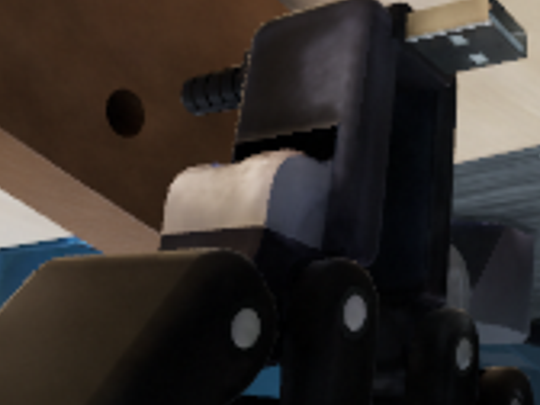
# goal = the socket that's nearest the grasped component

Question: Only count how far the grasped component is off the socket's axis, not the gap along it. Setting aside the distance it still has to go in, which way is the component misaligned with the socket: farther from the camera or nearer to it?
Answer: Nearer
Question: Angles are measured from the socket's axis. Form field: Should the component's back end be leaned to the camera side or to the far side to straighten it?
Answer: The back end should be leaned 4.5° to the camera side.
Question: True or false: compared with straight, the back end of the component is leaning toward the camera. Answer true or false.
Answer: false
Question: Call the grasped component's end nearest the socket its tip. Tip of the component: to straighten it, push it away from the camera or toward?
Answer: Away
